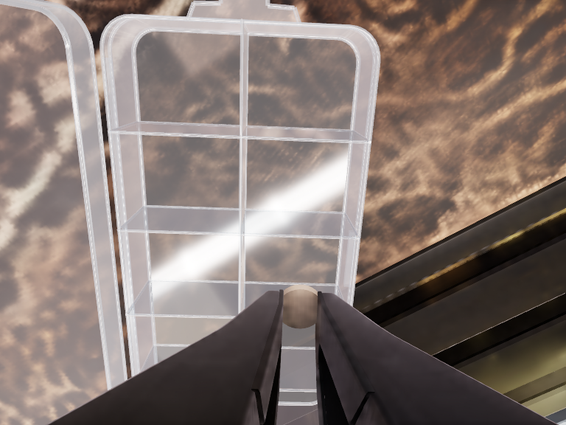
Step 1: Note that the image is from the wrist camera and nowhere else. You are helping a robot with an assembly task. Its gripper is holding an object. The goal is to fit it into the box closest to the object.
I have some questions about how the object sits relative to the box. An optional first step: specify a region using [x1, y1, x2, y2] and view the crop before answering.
[160, 160, 400, 400]
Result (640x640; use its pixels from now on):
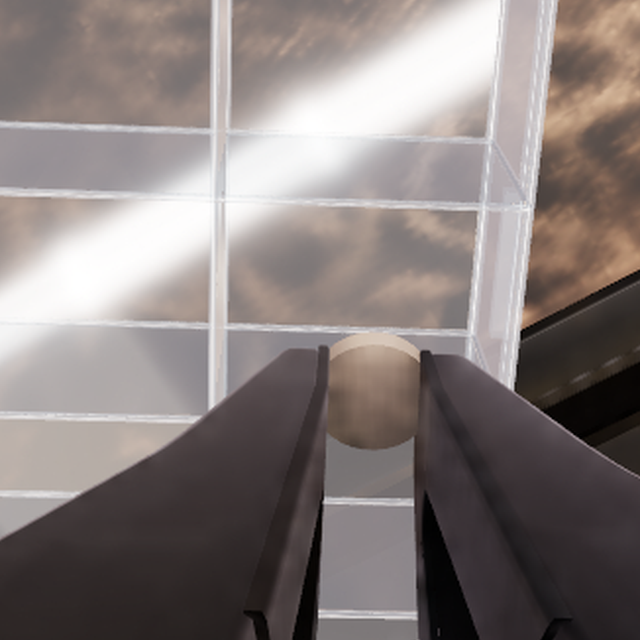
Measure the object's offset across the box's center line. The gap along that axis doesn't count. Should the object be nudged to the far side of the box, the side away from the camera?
No
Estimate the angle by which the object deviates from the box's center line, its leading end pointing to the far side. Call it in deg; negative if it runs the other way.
-1
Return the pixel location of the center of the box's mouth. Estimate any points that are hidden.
(365, 317)
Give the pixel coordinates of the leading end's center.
(372, 378)
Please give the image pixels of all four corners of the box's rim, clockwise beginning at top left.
(217, 202), (525, 211), (501, 422), (215, 416)
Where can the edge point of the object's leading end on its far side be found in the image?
(377, 428)
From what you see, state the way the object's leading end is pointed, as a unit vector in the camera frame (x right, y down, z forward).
[0.00, -0.35, 0.94]
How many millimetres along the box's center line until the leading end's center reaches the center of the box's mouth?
1.9 mm
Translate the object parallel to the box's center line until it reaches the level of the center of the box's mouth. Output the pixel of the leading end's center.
(370, 368)
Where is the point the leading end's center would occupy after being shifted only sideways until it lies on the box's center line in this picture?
(366, 326)
